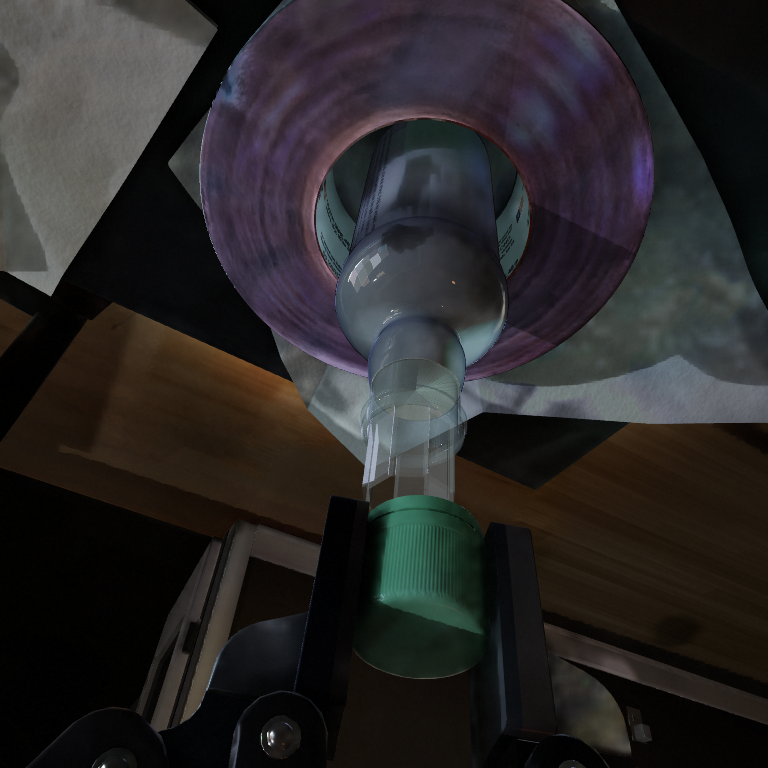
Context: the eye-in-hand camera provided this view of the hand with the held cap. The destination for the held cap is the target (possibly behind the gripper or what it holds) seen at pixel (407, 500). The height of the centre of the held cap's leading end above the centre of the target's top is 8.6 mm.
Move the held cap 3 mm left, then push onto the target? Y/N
No. Swing the held cap's rear end 9° away from the camera, pivoting on its leading end. Then make that move, and guide it straight on.
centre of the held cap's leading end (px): [421, 538]
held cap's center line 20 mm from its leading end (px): [417, 628]
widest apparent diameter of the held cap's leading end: 124 px
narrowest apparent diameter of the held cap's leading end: 83 px
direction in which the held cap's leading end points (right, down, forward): [0.08, -0.57, 0.82]
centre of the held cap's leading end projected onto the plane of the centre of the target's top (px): [422, 502]
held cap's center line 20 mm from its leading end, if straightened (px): [416, 638]
